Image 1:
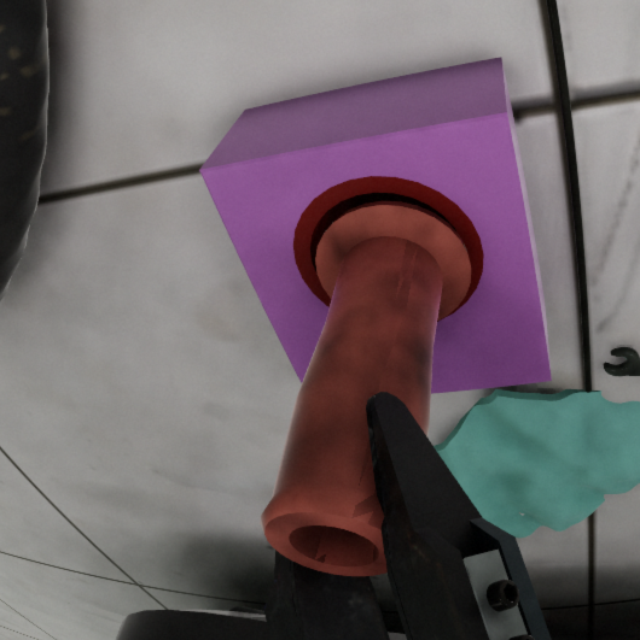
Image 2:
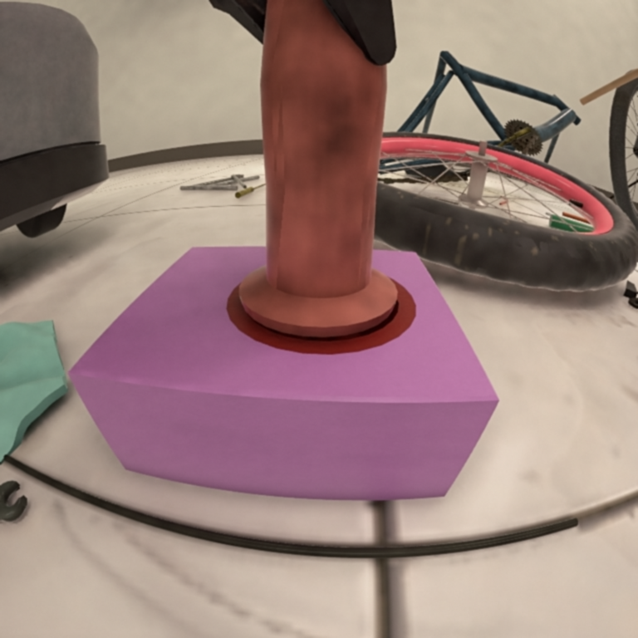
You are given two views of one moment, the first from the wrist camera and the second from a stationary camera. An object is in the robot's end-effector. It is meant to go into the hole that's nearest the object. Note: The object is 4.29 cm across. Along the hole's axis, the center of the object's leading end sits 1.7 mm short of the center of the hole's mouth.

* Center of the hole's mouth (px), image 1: [386, 259]
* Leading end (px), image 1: [393, 264]
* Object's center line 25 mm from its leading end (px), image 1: [381, 326]
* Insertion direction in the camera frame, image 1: [0.13, -0.53, 0.84]
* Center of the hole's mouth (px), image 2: [321, 296]
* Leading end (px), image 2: [318, 294]
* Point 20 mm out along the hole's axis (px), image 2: [323, 228]
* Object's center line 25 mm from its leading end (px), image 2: [320, 204]
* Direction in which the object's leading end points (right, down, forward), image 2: [-0.02, 0.86, 0.52]
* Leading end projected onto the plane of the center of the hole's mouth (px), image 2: [318, 299]
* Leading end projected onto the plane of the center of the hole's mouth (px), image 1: [394, 261]

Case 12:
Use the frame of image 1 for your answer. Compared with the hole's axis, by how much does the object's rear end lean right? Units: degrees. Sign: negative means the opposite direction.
0

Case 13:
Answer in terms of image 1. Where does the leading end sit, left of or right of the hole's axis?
Right

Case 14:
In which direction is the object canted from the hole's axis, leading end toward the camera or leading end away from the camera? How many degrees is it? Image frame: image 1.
0°
